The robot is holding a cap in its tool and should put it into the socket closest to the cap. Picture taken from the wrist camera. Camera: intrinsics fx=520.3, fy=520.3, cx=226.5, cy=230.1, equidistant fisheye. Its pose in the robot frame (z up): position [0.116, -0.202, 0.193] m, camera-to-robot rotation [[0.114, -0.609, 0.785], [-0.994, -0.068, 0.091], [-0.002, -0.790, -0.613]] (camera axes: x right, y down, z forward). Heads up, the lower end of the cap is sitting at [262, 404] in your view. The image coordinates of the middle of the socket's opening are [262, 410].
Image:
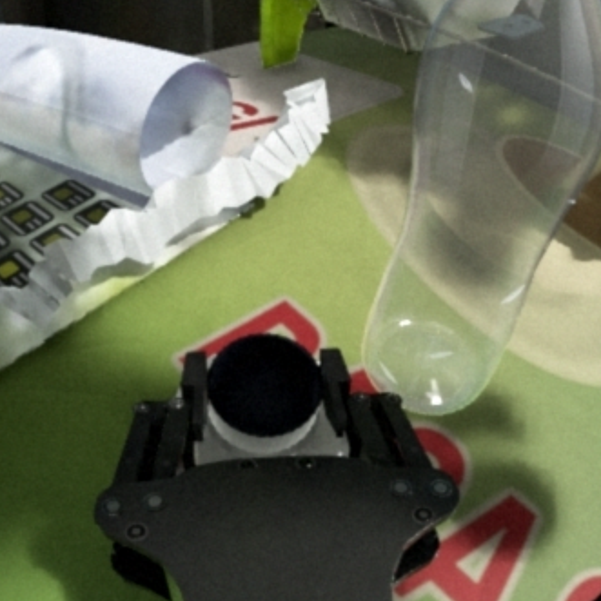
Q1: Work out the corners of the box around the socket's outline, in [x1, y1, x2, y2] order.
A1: [204, 365, 319, 461]
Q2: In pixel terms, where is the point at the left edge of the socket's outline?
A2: [204, 405]
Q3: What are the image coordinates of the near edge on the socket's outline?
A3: [257, 461]
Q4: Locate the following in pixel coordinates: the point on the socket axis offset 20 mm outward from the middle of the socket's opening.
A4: [265, 380]
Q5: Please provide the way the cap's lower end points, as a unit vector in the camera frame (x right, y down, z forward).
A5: [0.01, 0.68, 0.74]
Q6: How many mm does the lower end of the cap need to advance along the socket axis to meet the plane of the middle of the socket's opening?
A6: 5.9 mm
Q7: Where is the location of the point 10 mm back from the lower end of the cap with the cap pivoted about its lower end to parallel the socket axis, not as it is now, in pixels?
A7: [263, 389]
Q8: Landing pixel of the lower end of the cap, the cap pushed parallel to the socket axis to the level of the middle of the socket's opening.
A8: [261, 412]
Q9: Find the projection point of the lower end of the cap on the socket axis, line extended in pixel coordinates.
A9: [263, 402]
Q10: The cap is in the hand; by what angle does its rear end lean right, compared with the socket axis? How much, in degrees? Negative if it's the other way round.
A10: 1
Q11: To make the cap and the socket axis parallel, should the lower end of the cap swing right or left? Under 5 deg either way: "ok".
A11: ok
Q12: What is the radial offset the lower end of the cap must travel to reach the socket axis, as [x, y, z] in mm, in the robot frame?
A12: [0.8, -0.2, 0.0]
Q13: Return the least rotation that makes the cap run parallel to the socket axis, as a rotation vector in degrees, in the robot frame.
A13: [-1, 10, 0]
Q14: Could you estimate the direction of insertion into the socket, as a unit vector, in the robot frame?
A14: [0.00, 0.00, -1.00]
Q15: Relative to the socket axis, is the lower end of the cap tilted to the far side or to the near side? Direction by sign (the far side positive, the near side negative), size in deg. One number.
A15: 10
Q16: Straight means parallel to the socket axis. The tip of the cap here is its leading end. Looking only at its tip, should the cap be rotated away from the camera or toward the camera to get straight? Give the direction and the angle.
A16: Toward the camera, 10°
